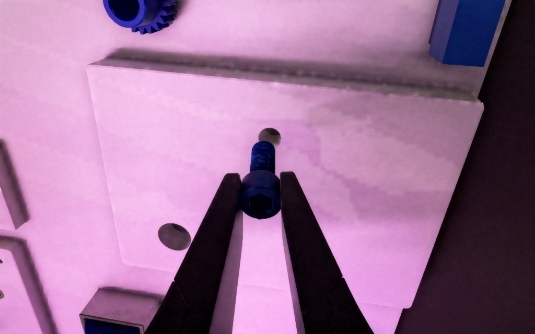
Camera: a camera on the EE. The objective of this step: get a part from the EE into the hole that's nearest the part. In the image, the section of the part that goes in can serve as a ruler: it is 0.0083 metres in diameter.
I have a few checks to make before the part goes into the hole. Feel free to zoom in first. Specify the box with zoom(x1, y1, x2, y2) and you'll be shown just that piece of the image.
zoom(200, 80, 320, 200)
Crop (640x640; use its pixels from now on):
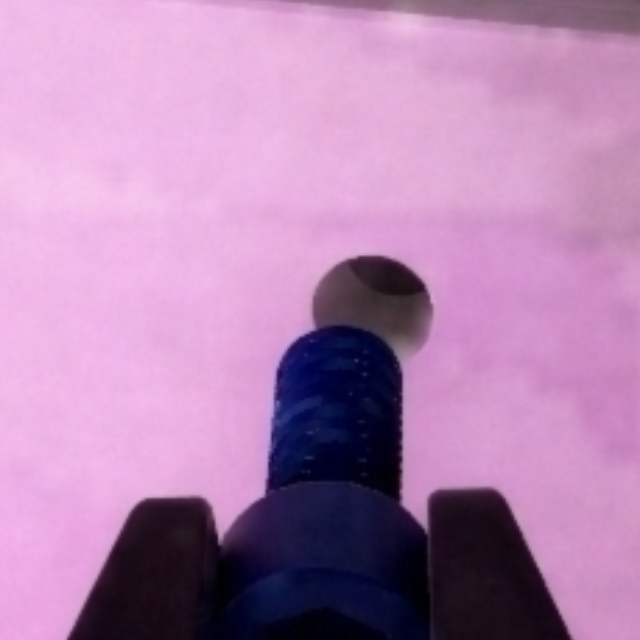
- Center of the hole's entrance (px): (373, 313)
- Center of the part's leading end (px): (339, 373)
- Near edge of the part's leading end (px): (359, 322)
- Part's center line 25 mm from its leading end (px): (322, 617)
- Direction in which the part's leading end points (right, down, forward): [0.03, -0.58, 0.81]
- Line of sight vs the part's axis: 33°
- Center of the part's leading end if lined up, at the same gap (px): (337, 412)
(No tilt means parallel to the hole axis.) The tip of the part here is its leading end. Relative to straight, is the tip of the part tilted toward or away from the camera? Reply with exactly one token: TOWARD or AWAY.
TOWARD
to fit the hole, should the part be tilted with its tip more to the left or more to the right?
right
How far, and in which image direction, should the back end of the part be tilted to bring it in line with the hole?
9° to the left
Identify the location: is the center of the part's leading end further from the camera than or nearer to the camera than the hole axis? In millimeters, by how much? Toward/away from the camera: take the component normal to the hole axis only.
Nearer, 2.8 mm
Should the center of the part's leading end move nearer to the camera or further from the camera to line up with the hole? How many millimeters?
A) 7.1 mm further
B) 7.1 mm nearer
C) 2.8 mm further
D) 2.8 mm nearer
C
